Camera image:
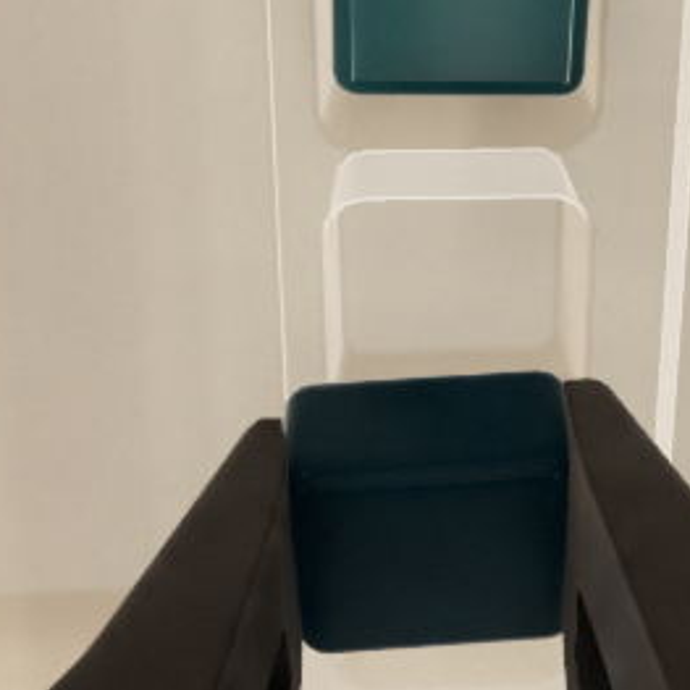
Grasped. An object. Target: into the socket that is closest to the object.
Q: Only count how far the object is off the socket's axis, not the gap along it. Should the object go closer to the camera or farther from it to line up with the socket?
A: Closer
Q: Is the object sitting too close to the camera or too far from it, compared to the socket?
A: Too far
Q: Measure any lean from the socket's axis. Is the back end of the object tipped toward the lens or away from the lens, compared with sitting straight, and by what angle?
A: Away from the lens, 11°
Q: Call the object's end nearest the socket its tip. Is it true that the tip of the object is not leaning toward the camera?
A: No
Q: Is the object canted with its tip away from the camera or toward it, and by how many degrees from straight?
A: Tip toward the camera, 11°
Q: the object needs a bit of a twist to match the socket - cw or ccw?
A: cw
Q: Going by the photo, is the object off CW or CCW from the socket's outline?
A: It's off 3° CCW.
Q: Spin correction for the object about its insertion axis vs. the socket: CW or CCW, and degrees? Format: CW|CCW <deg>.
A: CW 3
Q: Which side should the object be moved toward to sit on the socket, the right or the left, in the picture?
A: right
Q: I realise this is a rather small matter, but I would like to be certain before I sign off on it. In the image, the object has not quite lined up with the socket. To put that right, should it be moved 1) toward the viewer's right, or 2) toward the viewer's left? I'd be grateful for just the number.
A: 1
